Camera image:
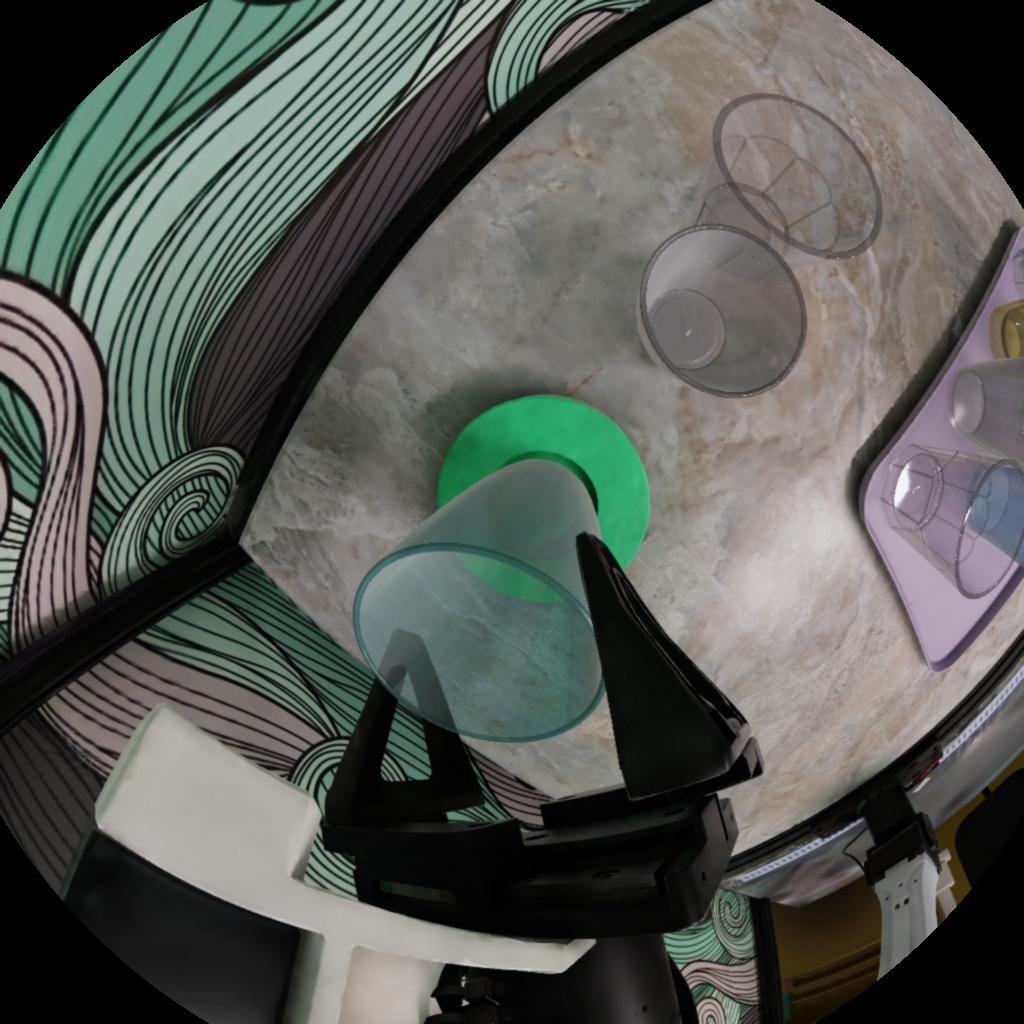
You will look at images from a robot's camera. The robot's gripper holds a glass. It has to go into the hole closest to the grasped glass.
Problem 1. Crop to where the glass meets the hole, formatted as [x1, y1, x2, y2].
[370, 380, 700, 710]
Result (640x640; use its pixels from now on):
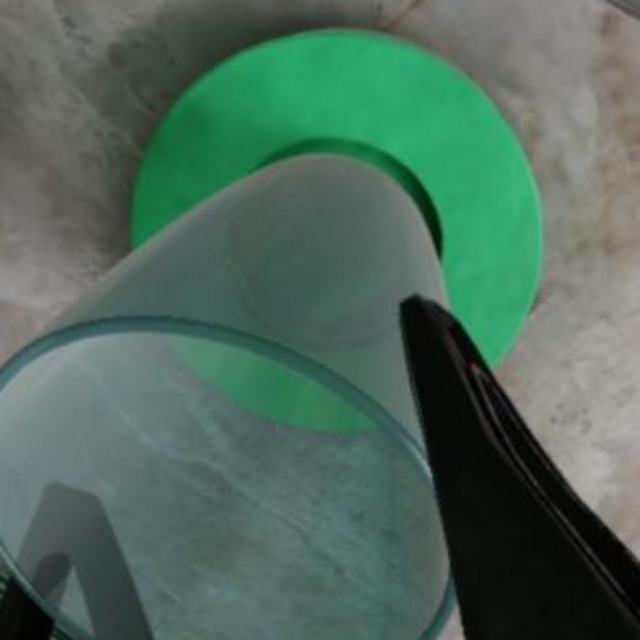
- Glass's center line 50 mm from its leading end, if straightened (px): (299, 322)
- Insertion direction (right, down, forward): [0.18, -0.31, 0.93]
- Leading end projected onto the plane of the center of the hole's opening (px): (328, 247)
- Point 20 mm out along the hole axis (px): (321, 271)

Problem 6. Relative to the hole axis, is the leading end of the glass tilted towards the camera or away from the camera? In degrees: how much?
Towards, 6.2°

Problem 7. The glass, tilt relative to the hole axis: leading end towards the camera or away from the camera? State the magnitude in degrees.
Towards, 6.2°
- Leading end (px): (327, 251)
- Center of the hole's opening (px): (330, 247)
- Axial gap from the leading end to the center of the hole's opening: 3.3 mm

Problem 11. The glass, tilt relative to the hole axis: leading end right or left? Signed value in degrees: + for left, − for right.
-0.6

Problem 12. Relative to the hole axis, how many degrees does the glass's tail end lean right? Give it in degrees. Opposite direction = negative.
-0.6
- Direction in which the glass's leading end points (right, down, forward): [0.22, -0.40, 0.89]
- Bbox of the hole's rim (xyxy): [222, 137, 442, 349]
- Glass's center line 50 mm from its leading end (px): (289, 342)
